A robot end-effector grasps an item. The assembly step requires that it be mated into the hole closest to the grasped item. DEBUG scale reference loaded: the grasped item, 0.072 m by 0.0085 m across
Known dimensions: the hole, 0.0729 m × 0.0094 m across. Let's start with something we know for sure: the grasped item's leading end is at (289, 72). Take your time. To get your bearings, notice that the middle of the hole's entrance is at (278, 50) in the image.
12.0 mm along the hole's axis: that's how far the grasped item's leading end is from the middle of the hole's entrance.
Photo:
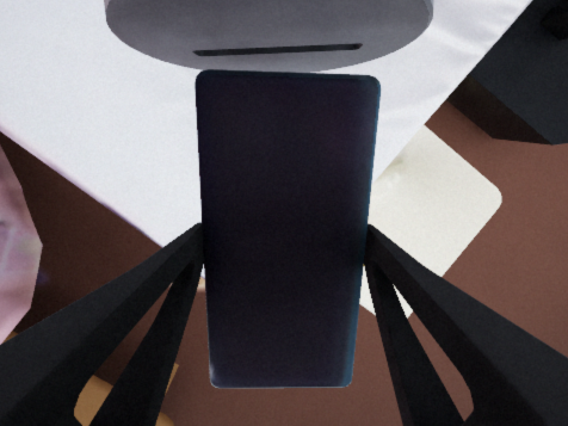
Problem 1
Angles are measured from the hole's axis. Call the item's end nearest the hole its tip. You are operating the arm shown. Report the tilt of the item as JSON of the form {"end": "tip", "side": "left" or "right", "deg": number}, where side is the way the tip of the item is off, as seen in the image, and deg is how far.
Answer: {"end": "tip", "side": "right", "deg": 4}
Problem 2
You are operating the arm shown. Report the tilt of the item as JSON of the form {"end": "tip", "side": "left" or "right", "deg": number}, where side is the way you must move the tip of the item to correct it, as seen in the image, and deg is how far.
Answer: {"end": "tip", "side": "left", "deg": 4}
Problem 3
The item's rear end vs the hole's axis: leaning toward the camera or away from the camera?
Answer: away
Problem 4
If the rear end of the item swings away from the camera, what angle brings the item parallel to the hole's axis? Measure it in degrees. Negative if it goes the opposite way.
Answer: -5
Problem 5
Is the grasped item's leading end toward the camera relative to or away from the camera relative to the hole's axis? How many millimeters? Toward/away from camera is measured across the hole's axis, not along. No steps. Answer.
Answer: 12.1 mm toward
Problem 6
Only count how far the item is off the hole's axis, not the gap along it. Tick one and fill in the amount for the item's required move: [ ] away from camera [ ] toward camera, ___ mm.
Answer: Away from camera, 12.1 mm
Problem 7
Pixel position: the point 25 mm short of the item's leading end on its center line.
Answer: (287, 135)
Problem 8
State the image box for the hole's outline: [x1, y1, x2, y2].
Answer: [192, 43, 362, 56]
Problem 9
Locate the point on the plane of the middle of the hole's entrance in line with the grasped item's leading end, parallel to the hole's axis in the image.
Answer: (288, 40)
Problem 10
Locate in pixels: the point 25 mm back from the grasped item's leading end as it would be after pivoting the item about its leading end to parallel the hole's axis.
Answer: (292, 136)
